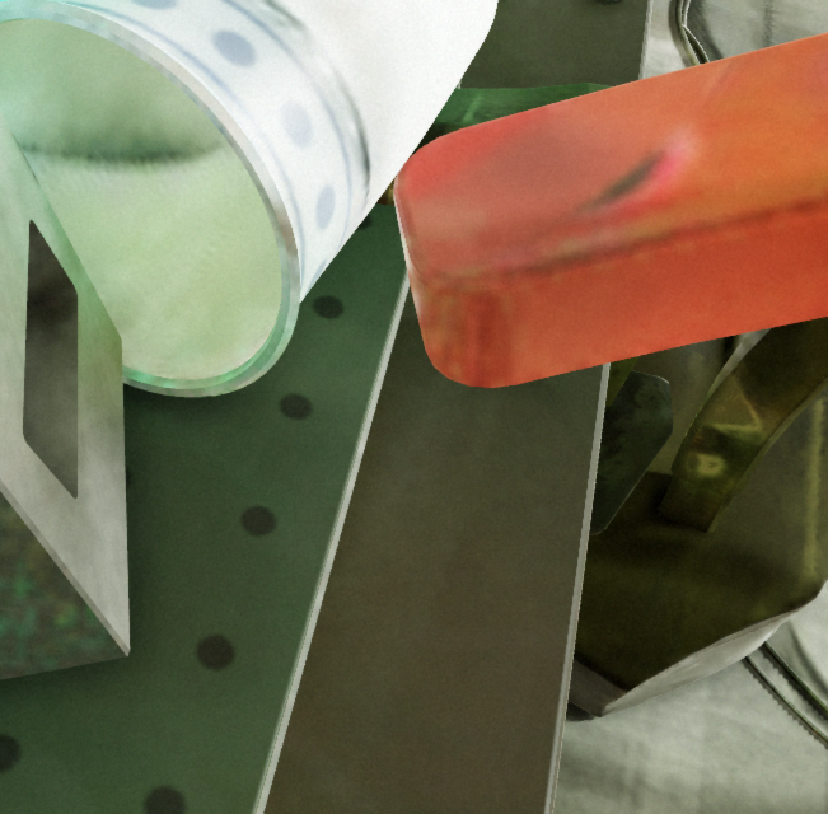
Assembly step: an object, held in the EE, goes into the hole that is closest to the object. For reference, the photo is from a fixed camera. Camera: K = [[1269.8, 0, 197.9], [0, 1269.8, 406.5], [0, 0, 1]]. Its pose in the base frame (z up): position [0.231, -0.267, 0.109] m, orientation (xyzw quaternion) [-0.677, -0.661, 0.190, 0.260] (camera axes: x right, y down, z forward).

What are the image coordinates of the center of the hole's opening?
(53, 356)
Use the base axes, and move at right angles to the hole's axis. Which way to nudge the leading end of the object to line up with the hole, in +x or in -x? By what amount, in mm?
0.7 mm +x
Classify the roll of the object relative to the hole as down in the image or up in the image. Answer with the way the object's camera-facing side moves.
Up
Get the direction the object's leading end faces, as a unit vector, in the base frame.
[0.01, -0.93, -0.36]
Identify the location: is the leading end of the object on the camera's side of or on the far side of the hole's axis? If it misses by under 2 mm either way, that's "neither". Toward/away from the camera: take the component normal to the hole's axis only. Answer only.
neither
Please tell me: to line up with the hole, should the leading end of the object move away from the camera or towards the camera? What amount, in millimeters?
0.6 mm towards
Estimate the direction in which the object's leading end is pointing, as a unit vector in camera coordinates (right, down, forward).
[-0.96, 0.22, 0.18]
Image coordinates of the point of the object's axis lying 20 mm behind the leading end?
(563, 234)
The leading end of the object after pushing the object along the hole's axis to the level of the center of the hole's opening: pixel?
(53, 353)
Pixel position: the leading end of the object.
(406, 271)
